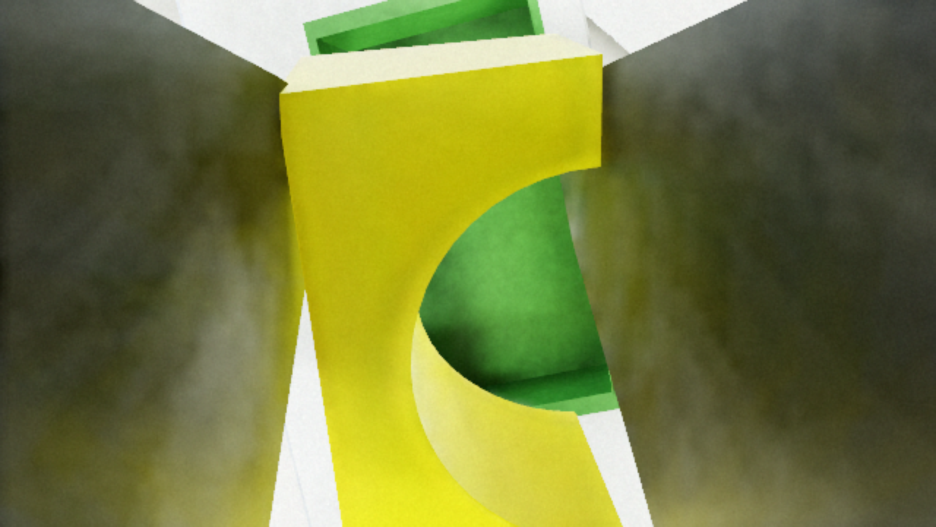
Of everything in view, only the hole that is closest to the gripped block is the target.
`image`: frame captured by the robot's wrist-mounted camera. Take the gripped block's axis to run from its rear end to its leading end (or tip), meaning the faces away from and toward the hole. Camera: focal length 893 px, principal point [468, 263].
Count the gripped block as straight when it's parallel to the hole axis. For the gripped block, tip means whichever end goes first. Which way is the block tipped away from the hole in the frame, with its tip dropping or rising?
rising
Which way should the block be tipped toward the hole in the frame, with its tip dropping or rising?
dropping
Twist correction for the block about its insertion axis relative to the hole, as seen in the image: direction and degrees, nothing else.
counterclockwise 8°
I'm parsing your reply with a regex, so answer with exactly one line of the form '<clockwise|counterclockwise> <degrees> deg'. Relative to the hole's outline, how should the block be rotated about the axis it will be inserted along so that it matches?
counterclockwise 8 deg
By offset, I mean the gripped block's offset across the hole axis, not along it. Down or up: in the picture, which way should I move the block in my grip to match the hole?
up
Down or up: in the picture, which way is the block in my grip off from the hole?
down
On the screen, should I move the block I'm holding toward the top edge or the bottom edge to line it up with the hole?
top
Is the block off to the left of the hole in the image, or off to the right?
It's off to the right.
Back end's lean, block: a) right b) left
a
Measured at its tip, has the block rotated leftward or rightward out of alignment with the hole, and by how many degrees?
Leftward, 12°
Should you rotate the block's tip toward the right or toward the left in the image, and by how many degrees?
Toward the right, 12°
